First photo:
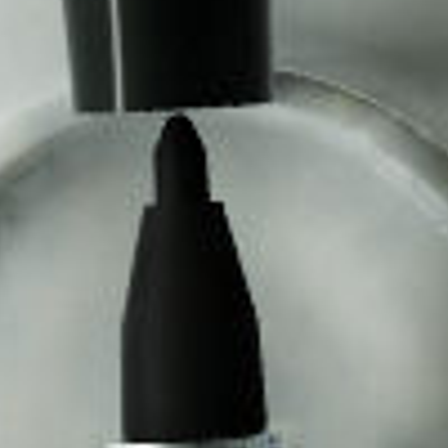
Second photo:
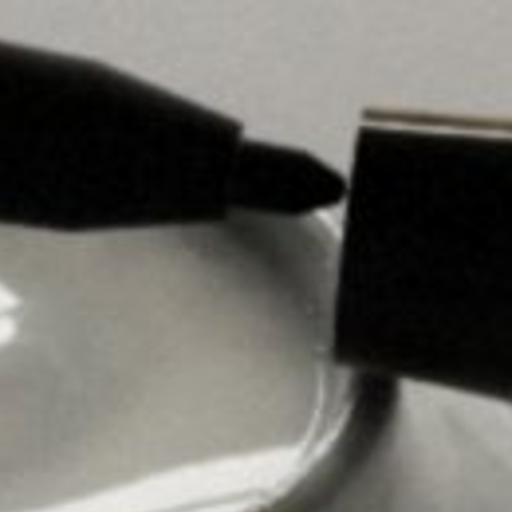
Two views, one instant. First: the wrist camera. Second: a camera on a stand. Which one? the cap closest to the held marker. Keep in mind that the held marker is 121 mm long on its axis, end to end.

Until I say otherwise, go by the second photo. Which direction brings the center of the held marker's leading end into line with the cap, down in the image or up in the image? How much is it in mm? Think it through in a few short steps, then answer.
Leading end at [347, 191], cap at [349, 236]
Gap along the axis ≈ 0.3 mm
Pushed straight in, it lands at [352, 192]
Its miss has a component of 44.3 px up in the image
Scale that way ≈ 16.93 px/mm
Offset = 44.3 / 16.93 = 2.6 mm
So: Down, 2.6 mm
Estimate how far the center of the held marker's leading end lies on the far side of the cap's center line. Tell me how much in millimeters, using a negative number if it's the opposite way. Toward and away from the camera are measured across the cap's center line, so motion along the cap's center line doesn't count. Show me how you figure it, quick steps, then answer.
The second photo: leading end at [347, 191], cap at [349, 236]
The first photo: leading end at [177, 112], cap at [173, 109]
Let g be the gap along the axis, d the offset away from the second photo's camera, and s the offset downward in the second photo
s ≈ -2.6 mm
In the second photo it looks 0.4 mm out along the axis: 1.0 g - 0.05 d = 0.4
In the first photo it looks 0.3 mm across the axis (right is positive): -0.85 d + 0.53 s = 0.3
Solving: g = 0.3 mm, d = -2.0 mm
So: -2.0
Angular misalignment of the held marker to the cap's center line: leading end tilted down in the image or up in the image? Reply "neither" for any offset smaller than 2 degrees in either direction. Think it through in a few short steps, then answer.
Leading end at [347, 191]
20 mm back along its center line: [14, 134]
If it were straight, that would be at [12, 152]
The difference has a component of 18.0 px up in the image
At about 16.91 px/mm, that's 18.0 / 16.91 = 1.1 mm
Its rear end leans asin(1.1 / 20) = 3° that way, so its leading end points down in the image
So: Down
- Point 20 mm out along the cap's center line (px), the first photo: [187, 369]
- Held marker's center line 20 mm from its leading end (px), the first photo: [192, 380]
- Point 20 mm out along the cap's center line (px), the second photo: [16, 196]
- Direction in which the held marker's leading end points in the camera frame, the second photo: [0.99, 0.17, -0.04]
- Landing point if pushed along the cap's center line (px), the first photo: [177, 108]
